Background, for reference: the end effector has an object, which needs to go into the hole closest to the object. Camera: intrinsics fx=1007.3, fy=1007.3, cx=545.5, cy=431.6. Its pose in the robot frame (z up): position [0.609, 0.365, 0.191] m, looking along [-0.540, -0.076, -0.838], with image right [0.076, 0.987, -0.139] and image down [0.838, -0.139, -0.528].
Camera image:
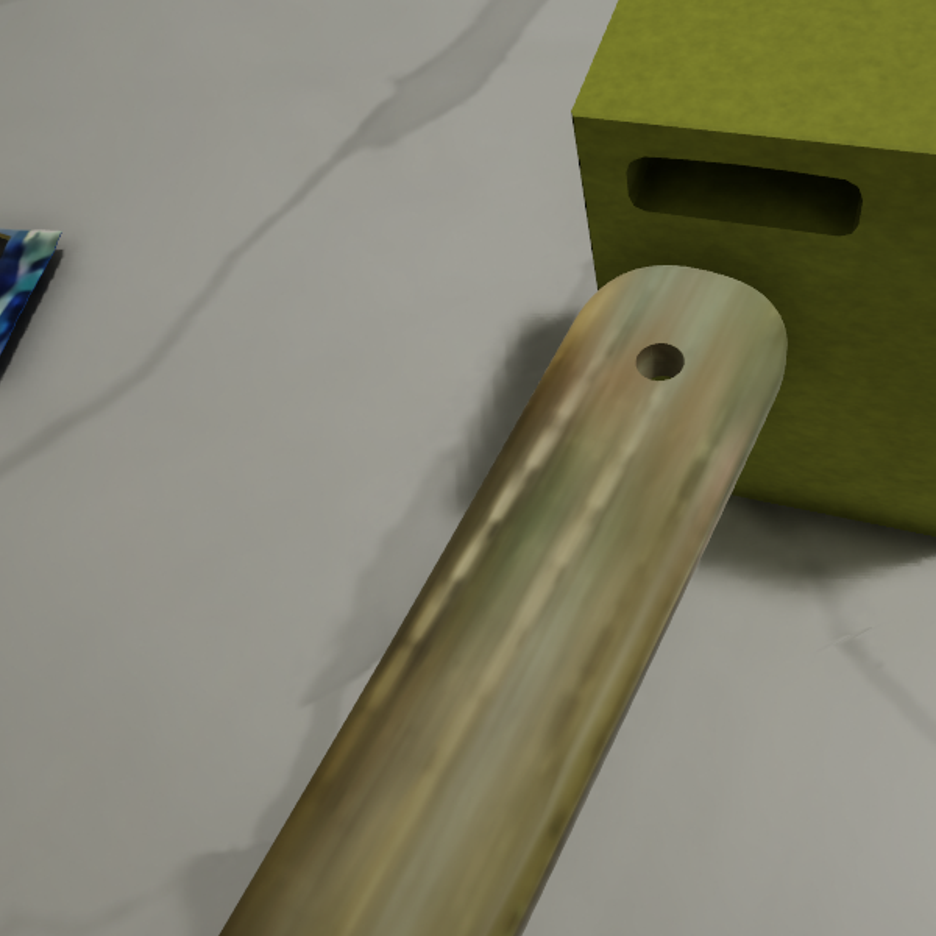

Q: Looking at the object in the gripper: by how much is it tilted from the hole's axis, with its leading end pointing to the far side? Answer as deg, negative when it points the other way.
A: 2
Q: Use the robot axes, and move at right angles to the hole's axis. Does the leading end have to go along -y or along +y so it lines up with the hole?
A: +y
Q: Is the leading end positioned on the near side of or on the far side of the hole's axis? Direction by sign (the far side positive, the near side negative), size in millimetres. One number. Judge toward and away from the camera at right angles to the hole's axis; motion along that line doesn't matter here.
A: 4.6
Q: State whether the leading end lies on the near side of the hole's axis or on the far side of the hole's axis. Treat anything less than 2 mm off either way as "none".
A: Far side
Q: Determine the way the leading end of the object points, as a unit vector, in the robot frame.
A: [-0.86, 0.50, -0.07]
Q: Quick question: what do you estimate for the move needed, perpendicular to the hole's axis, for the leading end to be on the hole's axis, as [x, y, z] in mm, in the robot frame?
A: [0.5, 1.3, 4.4]
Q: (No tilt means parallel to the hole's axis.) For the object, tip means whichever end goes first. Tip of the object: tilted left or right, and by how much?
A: Right by 9°
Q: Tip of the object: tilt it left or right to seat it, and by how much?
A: Left by 9°
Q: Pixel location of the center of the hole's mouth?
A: (740, 195)
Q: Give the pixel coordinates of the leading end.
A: (710, 282)
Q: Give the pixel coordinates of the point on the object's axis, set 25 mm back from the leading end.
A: (638, 420)
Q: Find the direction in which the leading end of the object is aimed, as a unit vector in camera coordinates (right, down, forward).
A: [0.44, -0.76, 0.48]
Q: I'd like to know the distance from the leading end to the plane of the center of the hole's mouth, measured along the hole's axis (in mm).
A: 12.3
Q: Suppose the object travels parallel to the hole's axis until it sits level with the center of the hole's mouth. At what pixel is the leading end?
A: (729, 216)
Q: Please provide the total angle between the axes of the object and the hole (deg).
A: 9
